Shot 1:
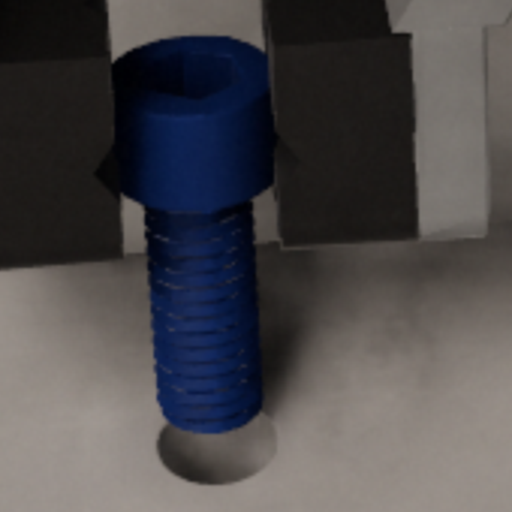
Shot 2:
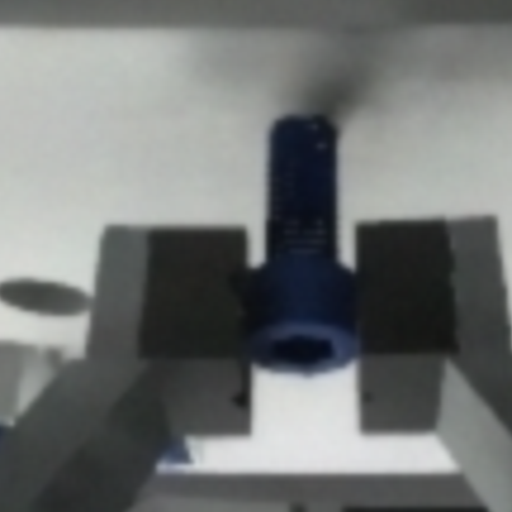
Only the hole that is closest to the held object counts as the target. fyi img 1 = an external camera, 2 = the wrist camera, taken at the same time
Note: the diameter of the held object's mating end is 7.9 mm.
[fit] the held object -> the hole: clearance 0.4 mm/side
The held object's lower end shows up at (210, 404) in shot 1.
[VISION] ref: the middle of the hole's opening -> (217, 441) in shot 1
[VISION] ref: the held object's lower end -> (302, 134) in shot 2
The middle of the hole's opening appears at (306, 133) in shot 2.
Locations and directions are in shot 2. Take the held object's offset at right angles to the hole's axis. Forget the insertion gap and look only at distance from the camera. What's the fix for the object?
Move it away from the camera.
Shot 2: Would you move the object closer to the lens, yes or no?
No
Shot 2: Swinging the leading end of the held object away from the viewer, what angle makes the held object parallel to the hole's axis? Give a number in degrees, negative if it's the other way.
-9
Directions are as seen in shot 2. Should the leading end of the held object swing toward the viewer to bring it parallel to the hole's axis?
yes
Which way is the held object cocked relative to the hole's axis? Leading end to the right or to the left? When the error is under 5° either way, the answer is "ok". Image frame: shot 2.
ok
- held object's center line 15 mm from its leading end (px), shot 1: (199, 230)
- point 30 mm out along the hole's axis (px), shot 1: (189, 122)
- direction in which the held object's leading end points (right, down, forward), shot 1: [0.07, 0.85, 0.51]
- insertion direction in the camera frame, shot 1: [0.10, 0.76, 0.64]
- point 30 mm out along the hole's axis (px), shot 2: (301, 379)
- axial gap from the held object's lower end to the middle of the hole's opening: 1.5 mm
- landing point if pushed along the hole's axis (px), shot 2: (302, 122)
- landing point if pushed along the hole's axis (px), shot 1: (212, 419)
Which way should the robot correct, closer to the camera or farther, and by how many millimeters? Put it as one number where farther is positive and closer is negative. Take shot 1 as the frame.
-2.5 mm
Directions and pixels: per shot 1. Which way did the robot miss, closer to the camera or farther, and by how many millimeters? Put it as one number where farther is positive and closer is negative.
+2.5 mm
